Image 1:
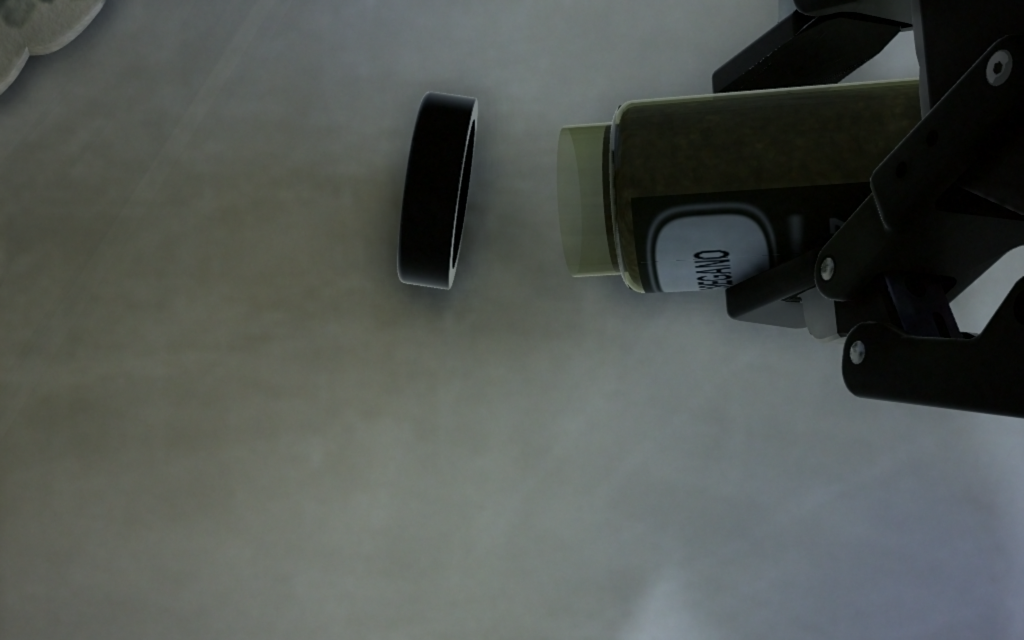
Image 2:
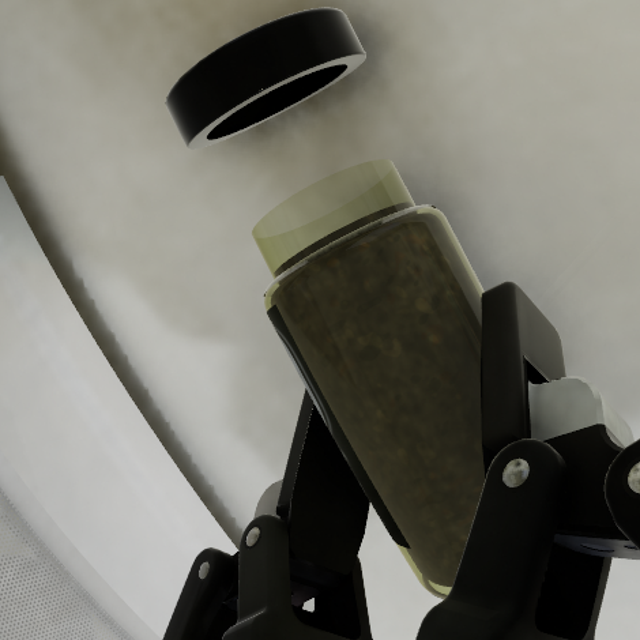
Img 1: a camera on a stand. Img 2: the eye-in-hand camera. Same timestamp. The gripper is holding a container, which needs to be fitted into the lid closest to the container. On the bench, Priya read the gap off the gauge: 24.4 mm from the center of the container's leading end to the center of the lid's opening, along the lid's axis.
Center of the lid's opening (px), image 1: (463, 194)
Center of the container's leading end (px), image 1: (569, 201)
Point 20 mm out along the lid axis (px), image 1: (549, 206)
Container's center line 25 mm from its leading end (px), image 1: (679, 194)
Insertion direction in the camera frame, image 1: [-0.99, -0.14, 0.01]
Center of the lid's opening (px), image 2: (276, 102)
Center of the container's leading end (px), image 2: (323, 200)
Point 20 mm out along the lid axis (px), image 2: (317, 180)
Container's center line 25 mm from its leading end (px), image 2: (375, 301)
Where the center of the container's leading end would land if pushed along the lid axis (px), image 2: (272, 102)
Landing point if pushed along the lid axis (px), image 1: (464, 186)
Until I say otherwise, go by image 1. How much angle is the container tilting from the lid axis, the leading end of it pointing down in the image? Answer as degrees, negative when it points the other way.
11.9
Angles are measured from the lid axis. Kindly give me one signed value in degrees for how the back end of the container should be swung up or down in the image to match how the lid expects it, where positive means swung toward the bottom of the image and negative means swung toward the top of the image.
+11.9°
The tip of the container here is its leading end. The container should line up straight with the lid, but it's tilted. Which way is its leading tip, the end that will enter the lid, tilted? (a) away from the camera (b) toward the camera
a
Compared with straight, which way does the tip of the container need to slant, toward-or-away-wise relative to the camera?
Toward the camera
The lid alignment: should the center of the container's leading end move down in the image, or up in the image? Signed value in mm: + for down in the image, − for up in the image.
1.9
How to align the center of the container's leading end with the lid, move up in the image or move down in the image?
Down
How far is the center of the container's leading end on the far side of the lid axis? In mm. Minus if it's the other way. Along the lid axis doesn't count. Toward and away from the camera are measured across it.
-2.6
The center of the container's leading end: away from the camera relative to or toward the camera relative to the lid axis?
Toward
